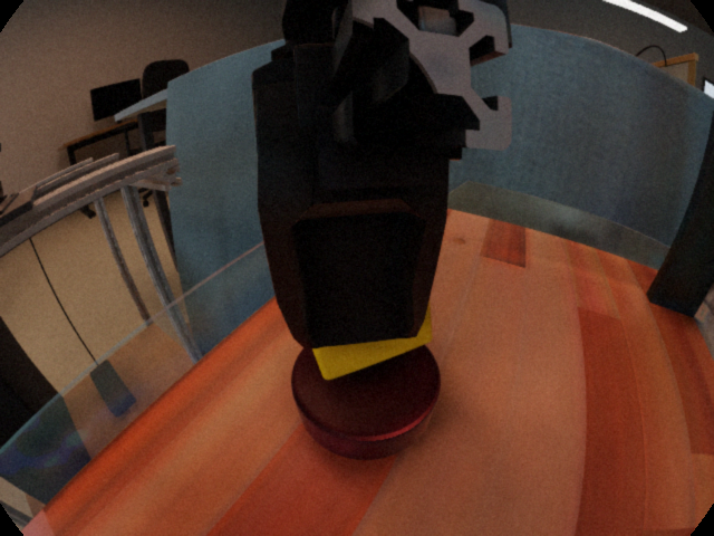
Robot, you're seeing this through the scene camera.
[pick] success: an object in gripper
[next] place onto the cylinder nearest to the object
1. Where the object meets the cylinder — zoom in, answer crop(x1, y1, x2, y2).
crop(240, 220, 540, 520)
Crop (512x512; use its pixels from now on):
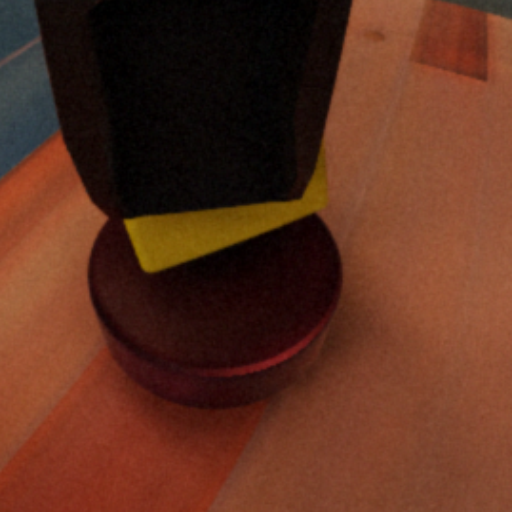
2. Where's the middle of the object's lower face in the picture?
(210, 189)
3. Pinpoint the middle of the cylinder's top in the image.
(215, 256)
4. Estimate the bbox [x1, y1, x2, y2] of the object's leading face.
[113, 123, 332, 279]
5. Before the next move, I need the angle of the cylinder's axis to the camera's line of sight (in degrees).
37 deg
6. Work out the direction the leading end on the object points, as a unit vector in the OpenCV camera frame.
[0.19, 0.89, 0.42]
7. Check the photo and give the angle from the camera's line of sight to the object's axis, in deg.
53 deg
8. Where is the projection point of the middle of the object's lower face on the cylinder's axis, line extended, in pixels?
(216, 230)
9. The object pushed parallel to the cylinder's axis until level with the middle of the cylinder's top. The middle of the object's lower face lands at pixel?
(210, 216)
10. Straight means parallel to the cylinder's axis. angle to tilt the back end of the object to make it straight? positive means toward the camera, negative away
+8°
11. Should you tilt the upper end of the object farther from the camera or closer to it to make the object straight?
closer
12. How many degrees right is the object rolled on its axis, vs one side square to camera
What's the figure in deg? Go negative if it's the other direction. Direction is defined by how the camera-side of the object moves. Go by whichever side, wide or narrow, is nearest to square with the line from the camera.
+10
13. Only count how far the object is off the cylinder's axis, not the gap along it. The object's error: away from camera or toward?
Away from the camera.
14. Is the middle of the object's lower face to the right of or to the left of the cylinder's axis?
left
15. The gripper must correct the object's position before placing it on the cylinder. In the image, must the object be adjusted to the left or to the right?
To the right
